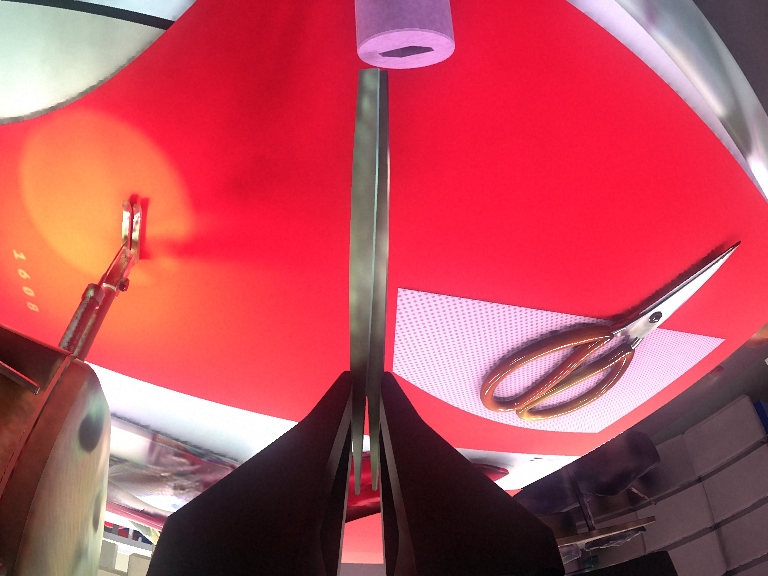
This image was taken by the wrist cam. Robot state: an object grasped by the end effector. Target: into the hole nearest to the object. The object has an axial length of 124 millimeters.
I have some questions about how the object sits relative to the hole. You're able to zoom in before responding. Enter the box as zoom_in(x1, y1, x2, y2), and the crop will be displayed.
zoom_in(230, 0, 430, 200)
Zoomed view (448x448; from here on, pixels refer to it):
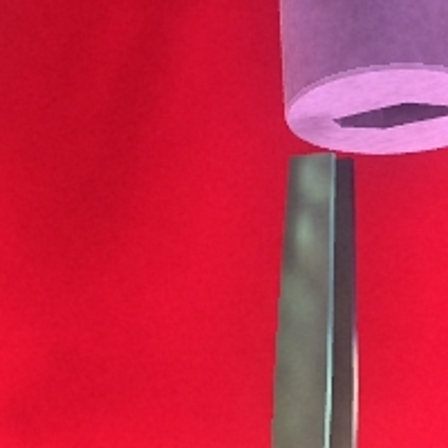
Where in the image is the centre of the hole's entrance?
(394, 116)
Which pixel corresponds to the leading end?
(321, 154)
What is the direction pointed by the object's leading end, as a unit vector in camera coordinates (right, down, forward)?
[0.03, -0.96, -0.29]
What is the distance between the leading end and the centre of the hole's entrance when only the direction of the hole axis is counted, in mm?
4.4 mm
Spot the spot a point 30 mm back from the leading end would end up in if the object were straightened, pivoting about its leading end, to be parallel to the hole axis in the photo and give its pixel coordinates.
(338, 433)
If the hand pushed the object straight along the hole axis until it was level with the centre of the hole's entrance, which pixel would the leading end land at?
(319, 117)
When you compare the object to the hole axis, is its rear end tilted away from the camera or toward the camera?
Away
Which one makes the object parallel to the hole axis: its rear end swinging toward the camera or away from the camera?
Toward
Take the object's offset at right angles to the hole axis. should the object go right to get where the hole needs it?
yes
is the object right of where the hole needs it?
no
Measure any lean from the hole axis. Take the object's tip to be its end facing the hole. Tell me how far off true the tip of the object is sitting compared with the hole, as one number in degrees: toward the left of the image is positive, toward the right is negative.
-5°
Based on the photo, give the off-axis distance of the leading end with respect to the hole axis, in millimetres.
8.0 mm
